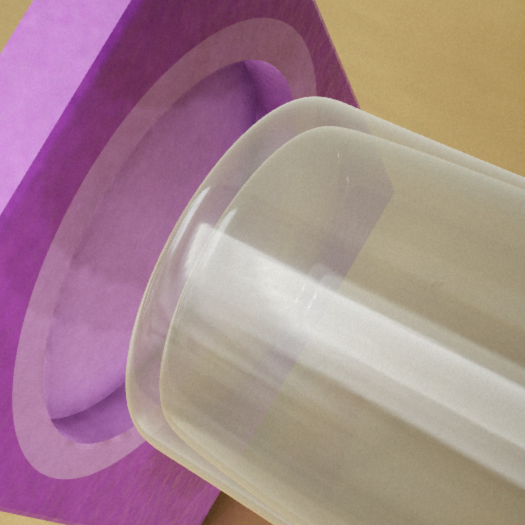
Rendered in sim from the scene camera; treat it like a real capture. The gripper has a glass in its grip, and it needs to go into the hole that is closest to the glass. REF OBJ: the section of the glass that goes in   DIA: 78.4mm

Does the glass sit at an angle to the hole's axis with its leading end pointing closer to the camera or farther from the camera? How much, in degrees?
0°
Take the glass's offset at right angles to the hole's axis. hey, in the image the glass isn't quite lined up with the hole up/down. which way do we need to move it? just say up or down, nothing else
down
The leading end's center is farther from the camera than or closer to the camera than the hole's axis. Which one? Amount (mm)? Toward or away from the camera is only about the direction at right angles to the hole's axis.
Farther, 12 mm
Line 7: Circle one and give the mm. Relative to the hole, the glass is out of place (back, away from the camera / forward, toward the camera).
Back, away from the camera, 12 mm
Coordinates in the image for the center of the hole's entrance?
[181, 259]
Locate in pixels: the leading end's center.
[232, 268]
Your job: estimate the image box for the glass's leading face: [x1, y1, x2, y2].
[119, 97, 329, 428]
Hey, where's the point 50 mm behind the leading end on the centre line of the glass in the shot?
[454, 384]
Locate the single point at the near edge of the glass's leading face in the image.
[164, 230]
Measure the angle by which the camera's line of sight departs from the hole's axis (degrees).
67°
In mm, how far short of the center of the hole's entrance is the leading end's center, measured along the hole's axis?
6 mm
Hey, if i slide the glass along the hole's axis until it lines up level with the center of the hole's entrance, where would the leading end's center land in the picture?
[209, 255]
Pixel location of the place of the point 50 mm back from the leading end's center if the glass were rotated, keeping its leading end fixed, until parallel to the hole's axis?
[453, 385]
